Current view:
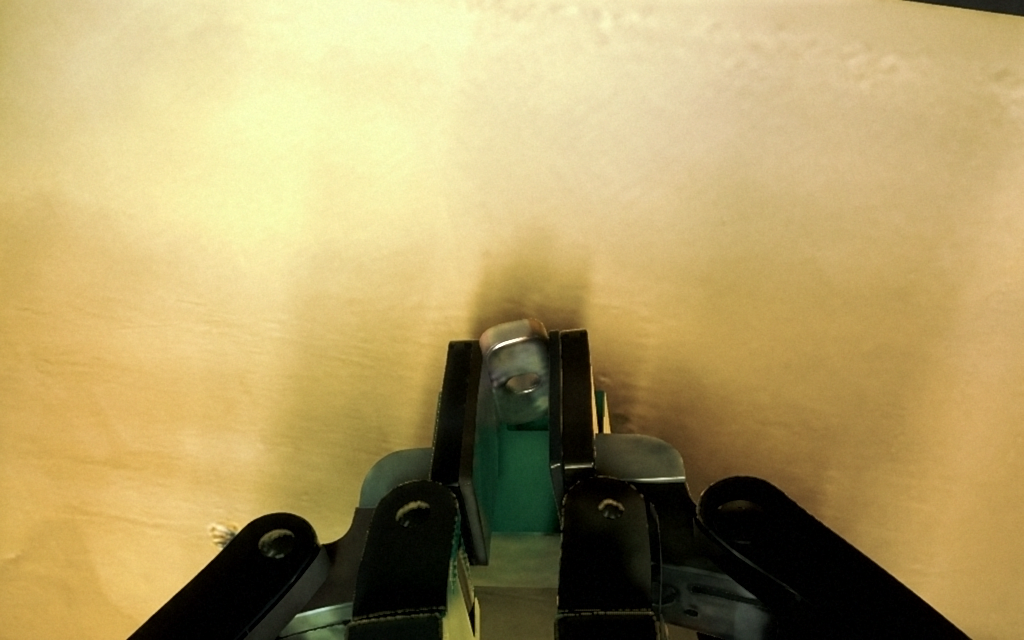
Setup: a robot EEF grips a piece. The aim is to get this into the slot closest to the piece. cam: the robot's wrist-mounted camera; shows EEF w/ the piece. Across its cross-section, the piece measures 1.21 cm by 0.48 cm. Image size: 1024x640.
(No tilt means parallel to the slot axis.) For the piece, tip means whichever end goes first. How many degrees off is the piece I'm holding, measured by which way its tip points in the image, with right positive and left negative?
-2°
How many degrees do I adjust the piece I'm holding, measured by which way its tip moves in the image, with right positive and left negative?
2°
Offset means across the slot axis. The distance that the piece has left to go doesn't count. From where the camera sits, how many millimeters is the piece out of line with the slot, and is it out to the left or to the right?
2.2 mm, to the left
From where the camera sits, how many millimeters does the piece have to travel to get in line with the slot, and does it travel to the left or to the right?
2.2 mm, to the right
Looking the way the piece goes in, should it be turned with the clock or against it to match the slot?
With it
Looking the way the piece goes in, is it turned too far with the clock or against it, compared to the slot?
Against it
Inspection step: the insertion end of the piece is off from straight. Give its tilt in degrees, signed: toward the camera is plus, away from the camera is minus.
4°
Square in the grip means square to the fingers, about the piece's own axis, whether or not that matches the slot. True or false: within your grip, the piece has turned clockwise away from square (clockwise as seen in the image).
False
